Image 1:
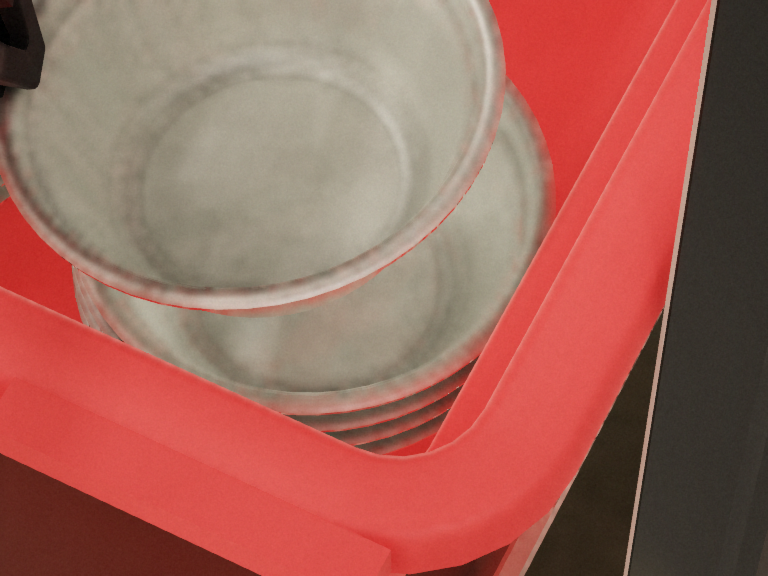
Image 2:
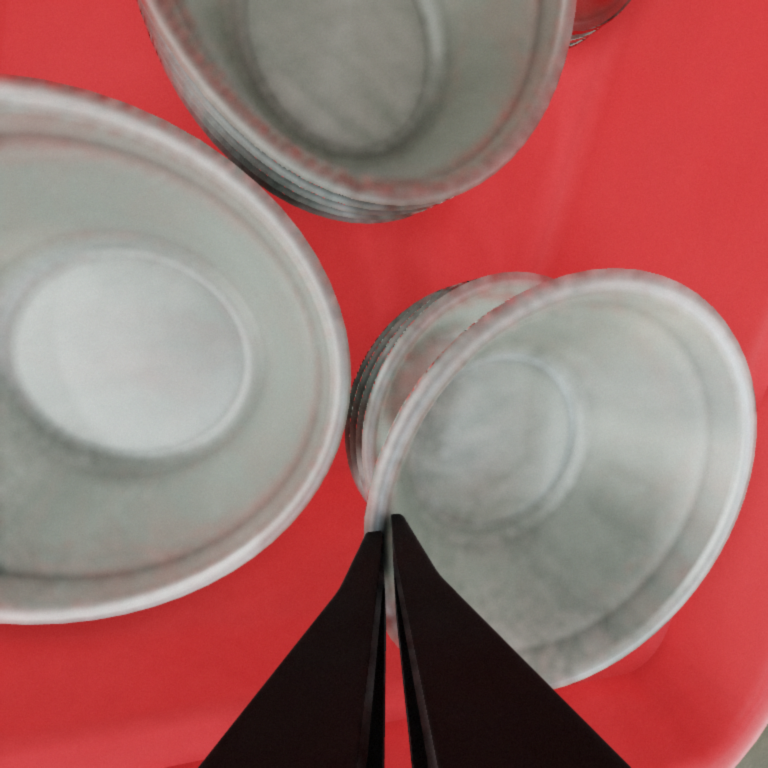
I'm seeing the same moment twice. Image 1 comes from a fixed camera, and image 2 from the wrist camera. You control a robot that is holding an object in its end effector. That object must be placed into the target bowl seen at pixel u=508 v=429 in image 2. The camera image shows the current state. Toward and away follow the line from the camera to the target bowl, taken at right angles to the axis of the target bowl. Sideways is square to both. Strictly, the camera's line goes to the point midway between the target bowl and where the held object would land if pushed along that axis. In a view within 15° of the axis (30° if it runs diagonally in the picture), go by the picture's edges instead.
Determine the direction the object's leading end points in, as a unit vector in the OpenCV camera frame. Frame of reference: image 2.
[-0.26, -0.22, 0.94]
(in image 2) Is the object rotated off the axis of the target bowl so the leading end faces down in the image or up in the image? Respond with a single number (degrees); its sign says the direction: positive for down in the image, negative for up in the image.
-2
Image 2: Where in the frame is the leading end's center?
(495, 444)
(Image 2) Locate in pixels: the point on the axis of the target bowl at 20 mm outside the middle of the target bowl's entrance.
(538, 444)
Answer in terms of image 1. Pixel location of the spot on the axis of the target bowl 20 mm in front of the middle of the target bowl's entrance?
(309, 158)
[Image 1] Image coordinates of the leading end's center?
(270, 186)
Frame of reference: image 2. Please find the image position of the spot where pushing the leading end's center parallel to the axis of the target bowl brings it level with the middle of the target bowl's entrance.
(487, 439)
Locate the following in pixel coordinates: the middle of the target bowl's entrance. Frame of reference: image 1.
(311, 192)
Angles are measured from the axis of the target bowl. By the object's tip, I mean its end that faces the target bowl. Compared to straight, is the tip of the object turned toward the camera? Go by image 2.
No
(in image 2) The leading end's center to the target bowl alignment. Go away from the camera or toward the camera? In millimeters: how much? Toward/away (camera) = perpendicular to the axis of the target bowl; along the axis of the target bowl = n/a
Away, 8.1 mm
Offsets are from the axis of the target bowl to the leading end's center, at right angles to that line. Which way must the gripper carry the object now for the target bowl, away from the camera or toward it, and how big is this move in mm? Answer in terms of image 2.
Away from the camera, 8.1 mm.
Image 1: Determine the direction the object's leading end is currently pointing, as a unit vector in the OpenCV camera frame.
[0.09, 0.51, 0.86]
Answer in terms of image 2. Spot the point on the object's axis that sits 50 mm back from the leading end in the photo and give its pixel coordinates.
(576, 499)
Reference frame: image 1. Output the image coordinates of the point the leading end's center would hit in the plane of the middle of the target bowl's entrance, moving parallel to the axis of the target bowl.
(271, 196)
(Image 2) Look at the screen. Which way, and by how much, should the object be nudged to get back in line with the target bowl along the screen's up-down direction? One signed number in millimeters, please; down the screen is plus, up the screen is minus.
-9.2 mm
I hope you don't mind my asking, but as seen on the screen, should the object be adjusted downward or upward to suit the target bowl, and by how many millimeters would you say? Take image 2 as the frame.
Upward, 9.2 mm
